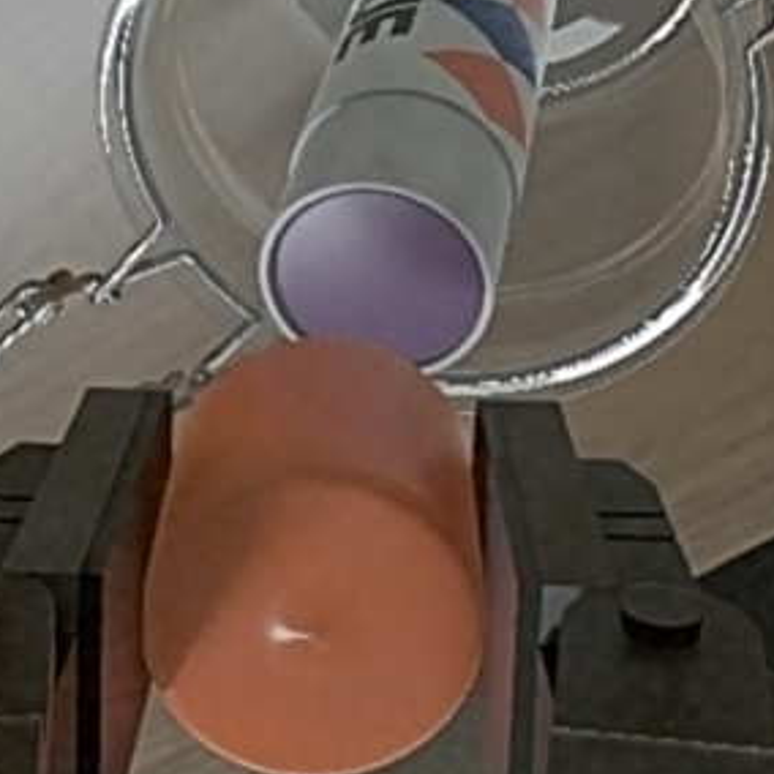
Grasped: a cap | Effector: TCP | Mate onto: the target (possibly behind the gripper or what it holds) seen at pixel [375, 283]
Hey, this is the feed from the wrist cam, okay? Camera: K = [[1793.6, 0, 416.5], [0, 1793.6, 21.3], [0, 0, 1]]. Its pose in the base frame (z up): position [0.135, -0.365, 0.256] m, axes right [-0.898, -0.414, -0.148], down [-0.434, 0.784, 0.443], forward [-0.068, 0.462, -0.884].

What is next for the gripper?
Swing the cap's back end 6° left and 15° away from the camera, pivoting on its leading end. Then slide it straight on.

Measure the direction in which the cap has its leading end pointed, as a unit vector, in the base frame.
[0.05, 0.28, -0.96]

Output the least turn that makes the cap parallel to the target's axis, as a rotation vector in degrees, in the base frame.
[-16, 3, 0]

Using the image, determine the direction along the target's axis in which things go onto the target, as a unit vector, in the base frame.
[0.00, 0.00, -1.00]

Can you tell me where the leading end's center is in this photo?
[323, 477]

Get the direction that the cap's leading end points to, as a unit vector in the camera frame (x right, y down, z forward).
[-0.02, -0.23, 0.97]

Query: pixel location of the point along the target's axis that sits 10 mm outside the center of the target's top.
[358, 341]

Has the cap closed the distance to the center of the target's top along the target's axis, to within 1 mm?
no

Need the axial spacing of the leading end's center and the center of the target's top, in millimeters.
30.5 mm

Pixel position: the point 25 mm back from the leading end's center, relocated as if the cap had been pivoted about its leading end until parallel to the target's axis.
[260, 693]

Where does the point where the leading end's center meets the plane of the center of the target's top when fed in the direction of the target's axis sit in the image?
[379, 283]
